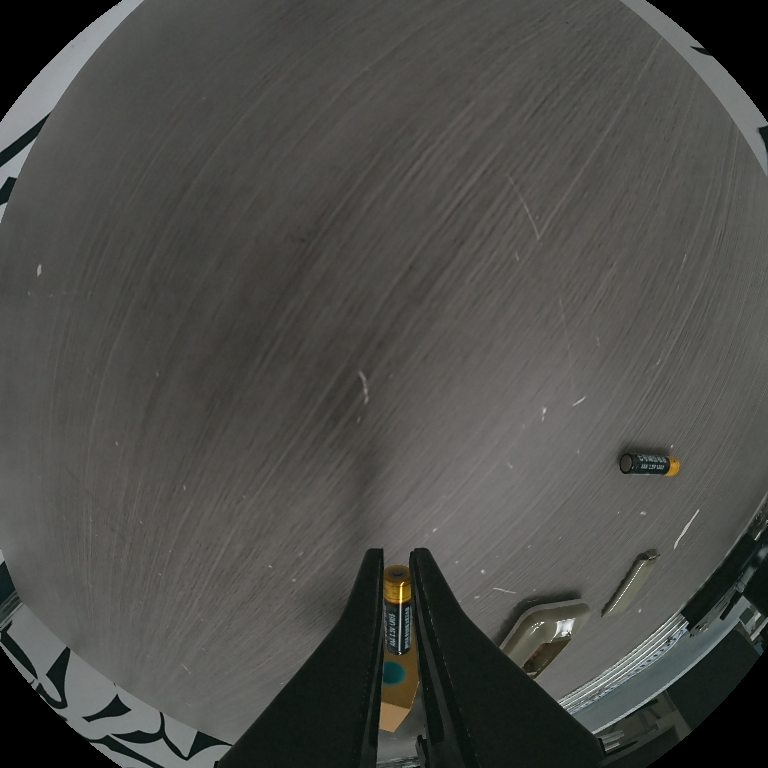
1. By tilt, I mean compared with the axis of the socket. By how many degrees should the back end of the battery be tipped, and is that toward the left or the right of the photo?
12°, toward the right.

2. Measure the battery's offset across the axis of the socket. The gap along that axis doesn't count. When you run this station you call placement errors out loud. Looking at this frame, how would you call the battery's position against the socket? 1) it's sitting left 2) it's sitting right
1

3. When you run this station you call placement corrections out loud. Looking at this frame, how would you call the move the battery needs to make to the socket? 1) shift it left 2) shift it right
2

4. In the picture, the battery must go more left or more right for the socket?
More right

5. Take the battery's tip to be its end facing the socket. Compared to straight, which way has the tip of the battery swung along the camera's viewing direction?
Toward the camera

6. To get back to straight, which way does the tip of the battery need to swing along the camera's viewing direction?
Away from the camera
